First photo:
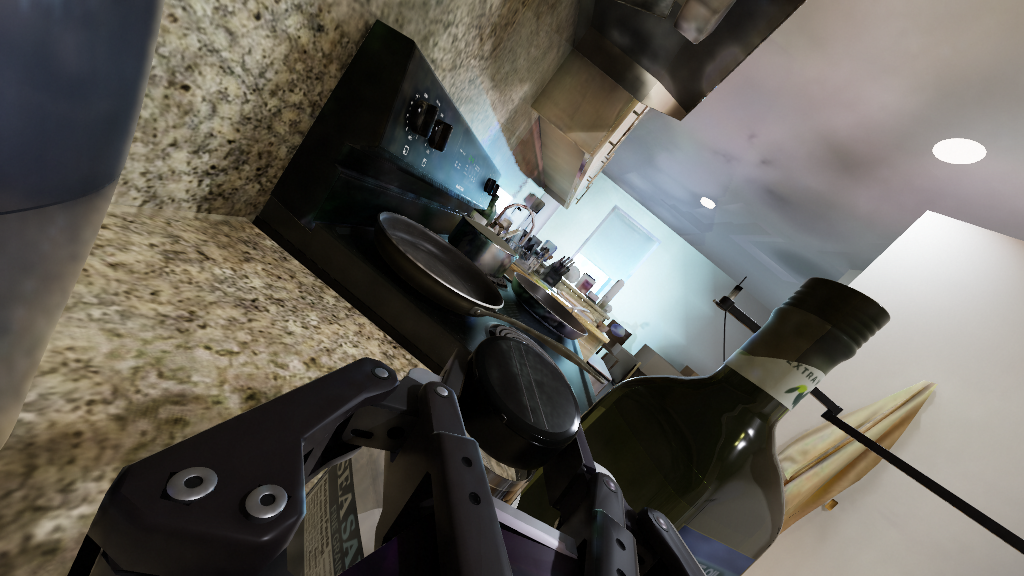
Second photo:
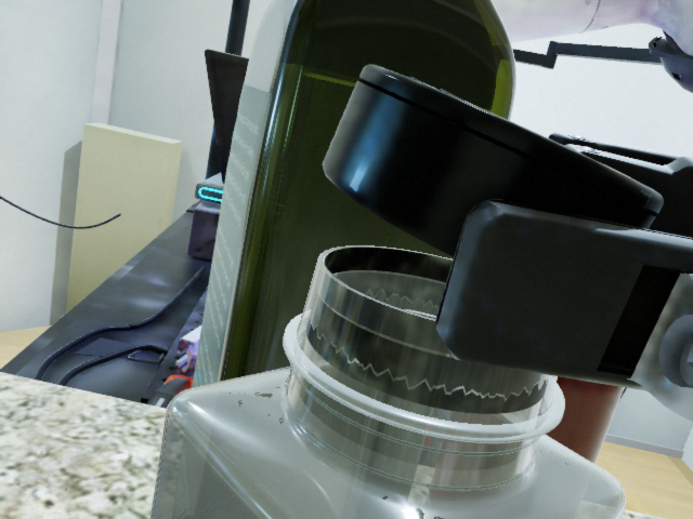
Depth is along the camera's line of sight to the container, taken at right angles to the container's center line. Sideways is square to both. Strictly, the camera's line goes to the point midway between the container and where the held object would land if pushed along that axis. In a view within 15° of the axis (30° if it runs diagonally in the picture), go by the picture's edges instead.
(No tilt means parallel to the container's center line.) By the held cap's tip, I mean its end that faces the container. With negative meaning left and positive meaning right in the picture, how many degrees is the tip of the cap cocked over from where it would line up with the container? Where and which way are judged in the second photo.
-12°
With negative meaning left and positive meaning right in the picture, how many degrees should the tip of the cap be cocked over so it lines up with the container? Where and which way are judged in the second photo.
12°
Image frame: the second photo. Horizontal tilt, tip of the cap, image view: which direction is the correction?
Right
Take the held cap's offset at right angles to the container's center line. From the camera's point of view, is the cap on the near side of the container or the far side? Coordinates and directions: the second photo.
The near side.
